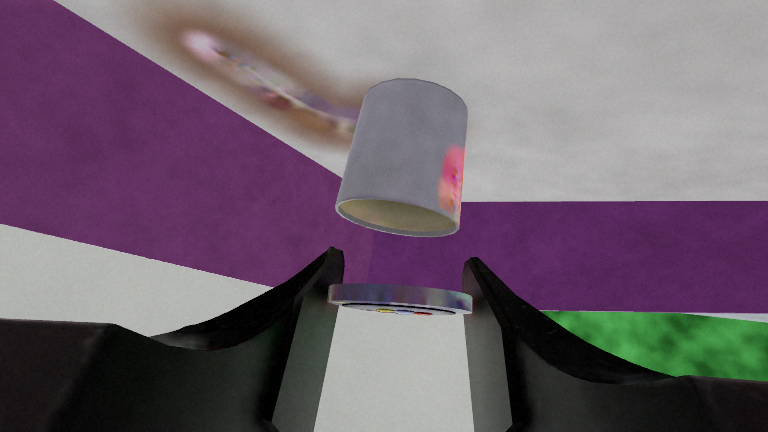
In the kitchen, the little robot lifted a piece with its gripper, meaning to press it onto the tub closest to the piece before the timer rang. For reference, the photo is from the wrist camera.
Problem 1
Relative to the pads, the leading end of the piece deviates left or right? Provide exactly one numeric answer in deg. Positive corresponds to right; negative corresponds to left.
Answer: 0
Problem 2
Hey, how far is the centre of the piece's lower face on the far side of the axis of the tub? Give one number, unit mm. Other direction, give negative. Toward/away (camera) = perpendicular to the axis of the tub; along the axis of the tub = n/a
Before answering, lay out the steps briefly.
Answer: Leading end at (399, 293), tub at (396, 220)
Gap along the axis ≈ 24.8 mm
Pushed straight on, it lands at (410, 222)
Its miss has a component of 0.0 px closer to the camera
Scale that way ≈ 0.74 px/mm
Offset = 0.0 / 0.74 = 0.0 mm
=> 0.0
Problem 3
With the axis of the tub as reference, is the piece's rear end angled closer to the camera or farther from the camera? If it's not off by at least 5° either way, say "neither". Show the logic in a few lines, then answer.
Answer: If it were straight, the piece would be seen about 85° from end-on
It's seen about 85° from end-on
Its rear end leans 85 - 85 = 0°
=> neither
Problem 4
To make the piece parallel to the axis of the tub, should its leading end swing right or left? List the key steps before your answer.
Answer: Leading end at (399, 293)
10 mm back along its center line: (397, 324)
If it were straight, that would be at (394, 323)
The difference has a component of 3.0 px right
At about 3.06 px/mm, that's 3.0 / 3.06 = 1.0 mm
Its rear end leans asin(1.0 / 10) = 6° that way, so its leading end points left
=> right
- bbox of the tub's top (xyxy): [357, 206, 435, 231]
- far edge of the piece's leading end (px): (397, 298)
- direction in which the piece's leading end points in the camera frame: [0.07, -0.96, 0.28]
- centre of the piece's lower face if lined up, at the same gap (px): (384, 290)
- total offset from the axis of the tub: 5.1 mm
